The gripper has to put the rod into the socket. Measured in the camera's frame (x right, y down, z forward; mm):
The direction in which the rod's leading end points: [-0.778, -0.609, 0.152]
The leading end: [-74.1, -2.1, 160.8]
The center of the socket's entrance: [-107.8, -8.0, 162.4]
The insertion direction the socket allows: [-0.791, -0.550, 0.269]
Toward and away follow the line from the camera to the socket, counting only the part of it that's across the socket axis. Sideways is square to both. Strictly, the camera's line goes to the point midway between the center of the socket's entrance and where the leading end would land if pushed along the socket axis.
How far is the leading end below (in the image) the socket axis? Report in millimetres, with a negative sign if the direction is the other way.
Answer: -15.8

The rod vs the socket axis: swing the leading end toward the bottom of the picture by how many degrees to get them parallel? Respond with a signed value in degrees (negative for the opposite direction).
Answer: +0.8

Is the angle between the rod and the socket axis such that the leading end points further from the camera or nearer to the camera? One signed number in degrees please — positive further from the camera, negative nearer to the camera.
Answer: -7.5

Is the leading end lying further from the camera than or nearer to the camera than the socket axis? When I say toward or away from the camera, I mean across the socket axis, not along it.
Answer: further
